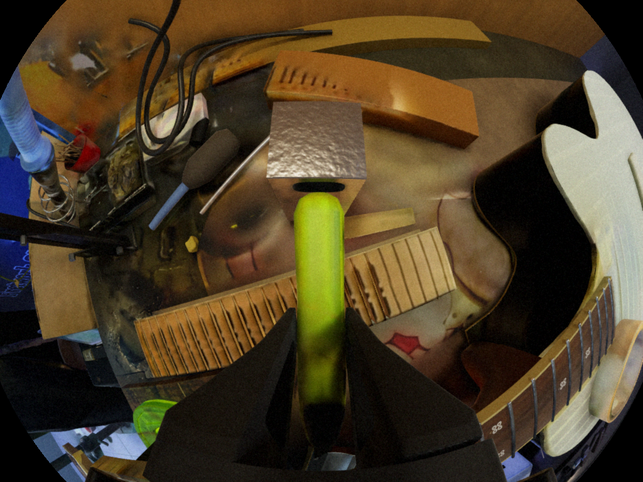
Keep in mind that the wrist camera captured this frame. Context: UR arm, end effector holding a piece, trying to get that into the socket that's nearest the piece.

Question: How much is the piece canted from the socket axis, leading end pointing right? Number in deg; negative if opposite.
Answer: -1

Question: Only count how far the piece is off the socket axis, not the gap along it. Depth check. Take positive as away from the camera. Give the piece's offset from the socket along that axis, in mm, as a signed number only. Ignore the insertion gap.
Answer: +4.2

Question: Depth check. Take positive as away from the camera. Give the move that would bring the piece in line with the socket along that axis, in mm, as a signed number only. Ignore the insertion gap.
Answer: -4.2

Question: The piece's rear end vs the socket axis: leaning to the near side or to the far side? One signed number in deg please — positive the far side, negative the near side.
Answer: -1

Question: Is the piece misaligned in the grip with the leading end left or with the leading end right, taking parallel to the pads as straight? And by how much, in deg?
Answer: Left, 1°

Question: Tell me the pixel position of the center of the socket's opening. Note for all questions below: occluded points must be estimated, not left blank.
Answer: (318, 187)

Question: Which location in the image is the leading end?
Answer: (318, 194)

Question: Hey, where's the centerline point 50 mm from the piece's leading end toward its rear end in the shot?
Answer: (320, 299)

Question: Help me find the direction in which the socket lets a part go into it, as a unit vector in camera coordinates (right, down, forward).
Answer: [0.00, -0.99, 0.11]

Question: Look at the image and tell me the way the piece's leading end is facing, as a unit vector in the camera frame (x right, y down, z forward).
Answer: [-0.02, -0.99, 0.13]

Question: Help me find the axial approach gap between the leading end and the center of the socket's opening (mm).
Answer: 2.4 mm

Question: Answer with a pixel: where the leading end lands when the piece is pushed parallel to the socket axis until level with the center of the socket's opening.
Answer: (318, 190)

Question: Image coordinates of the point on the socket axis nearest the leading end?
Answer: (318, 192)
